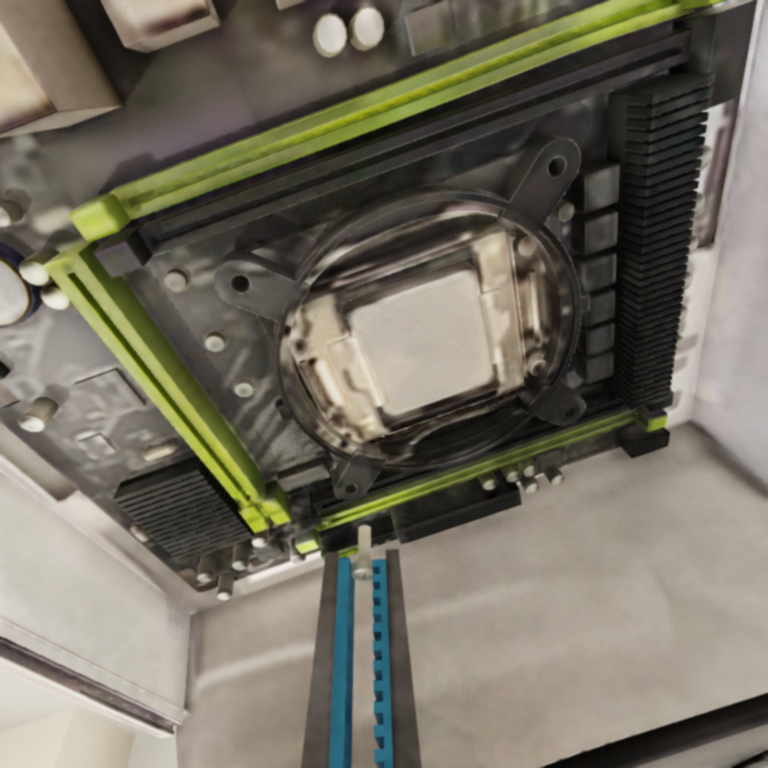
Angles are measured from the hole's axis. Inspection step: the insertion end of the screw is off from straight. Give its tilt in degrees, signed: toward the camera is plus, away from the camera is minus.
8°

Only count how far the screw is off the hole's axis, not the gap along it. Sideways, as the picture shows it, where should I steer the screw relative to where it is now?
Further left

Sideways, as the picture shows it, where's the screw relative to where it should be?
Too far right

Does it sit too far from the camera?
No.

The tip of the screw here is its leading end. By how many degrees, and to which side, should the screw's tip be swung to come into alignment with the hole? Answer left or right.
9 degrees, left
